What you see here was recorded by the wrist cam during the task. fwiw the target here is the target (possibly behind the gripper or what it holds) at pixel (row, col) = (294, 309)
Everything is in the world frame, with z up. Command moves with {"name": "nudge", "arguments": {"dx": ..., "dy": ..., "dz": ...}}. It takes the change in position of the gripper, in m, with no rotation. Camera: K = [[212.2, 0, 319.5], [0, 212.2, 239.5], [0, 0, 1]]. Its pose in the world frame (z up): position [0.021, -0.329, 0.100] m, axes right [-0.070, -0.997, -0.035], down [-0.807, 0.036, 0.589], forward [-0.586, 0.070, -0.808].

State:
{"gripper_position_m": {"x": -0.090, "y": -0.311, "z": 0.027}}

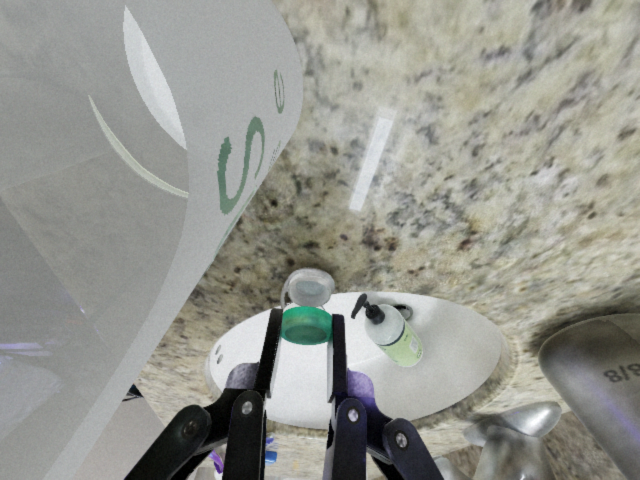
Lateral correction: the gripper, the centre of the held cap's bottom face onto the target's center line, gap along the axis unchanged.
{"name": "nudge", "arguments": {"dx": 0.007, "dy": -0.001, "dz": 0.000}}
